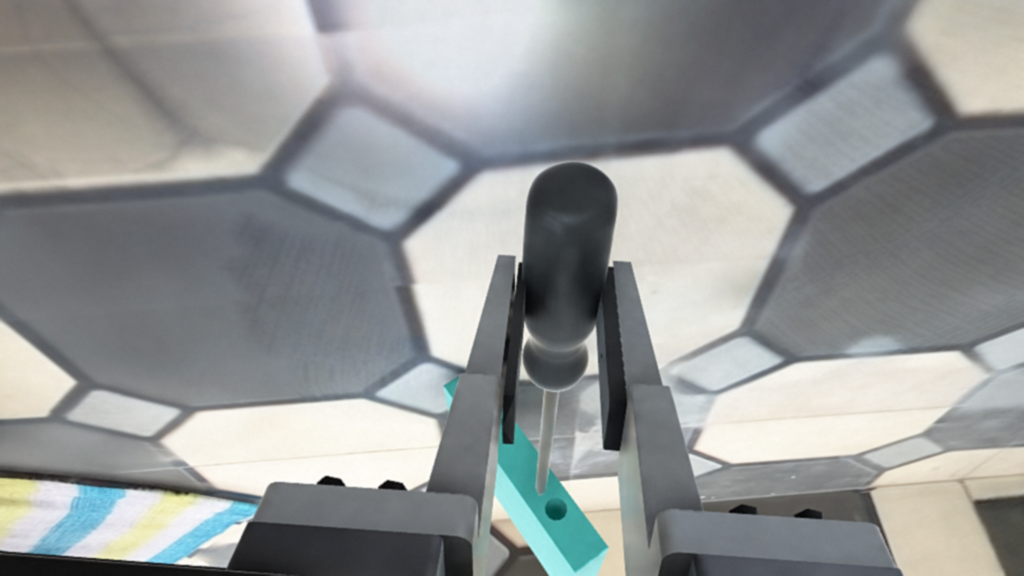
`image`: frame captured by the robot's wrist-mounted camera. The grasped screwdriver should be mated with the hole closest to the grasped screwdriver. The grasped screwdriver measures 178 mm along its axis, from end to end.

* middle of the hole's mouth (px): [556, 509]
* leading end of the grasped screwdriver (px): [540, 494]
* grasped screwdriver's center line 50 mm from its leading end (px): [545, 446]
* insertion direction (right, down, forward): [0.01, 0.57, 0.82]
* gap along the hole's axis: 10.7 mm
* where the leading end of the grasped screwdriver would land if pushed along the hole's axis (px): [539, 502]
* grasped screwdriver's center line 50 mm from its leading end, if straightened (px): [544, 447]
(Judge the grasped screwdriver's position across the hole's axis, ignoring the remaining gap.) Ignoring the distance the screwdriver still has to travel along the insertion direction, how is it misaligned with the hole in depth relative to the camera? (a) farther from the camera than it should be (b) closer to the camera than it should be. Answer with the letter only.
a
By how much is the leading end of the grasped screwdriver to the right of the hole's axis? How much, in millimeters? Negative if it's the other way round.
-7.0
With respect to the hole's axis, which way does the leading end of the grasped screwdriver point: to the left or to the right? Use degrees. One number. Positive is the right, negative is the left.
-1
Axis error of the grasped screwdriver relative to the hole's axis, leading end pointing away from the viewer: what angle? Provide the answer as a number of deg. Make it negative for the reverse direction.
0
